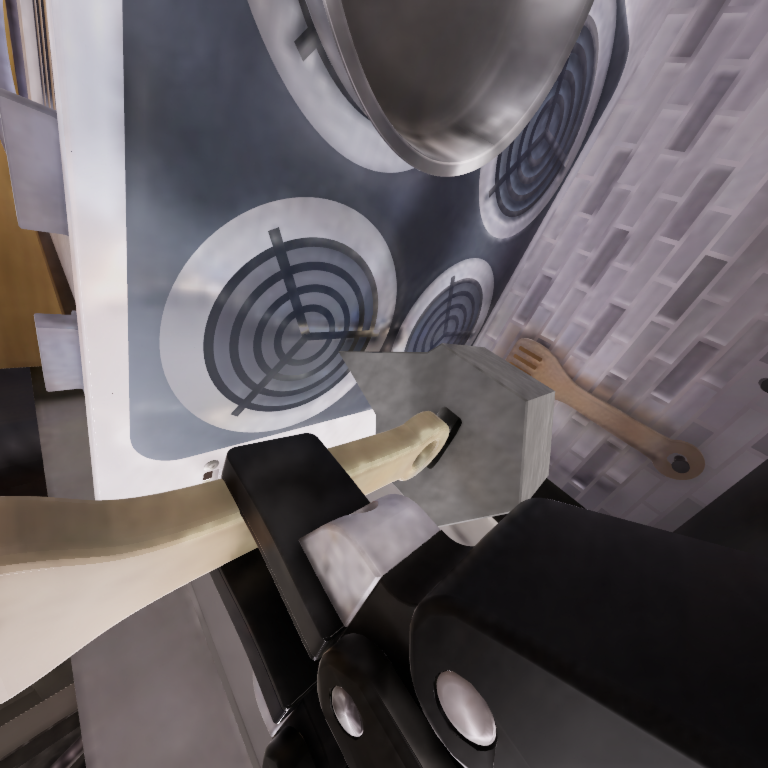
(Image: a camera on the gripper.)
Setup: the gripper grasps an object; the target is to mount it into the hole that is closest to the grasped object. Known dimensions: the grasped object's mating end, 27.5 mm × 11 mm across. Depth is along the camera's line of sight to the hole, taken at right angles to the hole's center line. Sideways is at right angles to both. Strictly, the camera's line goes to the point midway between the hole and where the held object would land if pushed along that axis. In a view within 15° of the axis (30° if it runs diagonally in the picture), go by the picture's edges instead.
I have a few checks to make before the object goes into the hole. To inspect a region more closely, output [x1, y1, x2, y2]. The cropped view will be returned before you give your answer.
[310, 340, 520, 550]
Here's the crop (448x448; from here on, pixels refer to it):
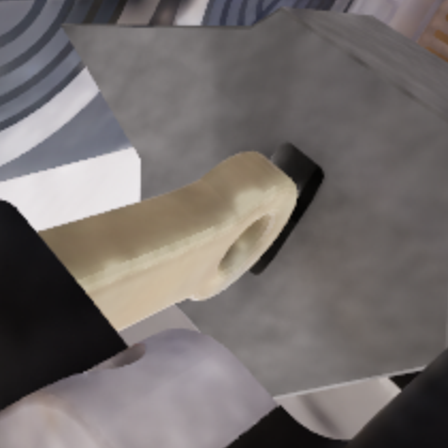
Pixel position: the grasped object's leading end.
[266, 210]
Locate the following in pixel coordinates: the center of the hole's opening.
[271, 210]
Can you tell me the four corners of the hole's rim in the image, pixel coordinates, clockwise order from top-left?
[283, 136], [330, 174], [259, 280], [219, 241]
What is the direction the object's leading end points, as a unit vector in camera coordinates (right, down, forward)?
[0.65, -0.05, 0.76]
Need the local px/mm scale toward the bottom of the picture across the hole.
5.1
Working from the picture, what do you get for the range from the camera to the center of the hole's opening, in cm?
13.8 cm
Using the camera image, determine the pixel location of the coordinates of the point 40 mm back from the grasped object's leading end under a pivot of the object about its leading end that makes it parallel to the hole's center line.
[129, 262]
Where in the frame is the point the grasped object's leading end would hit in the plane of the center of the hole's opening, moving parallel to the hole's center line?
[279, 205]
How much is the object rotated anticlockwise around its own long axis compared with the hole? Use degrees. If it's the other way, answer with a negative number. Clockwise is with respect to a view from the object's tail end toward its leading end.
-1
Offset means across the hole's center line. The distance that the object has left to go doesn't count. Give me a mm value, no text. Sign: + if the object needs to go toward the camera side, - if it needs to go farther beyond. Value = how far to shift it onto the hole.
-2.3
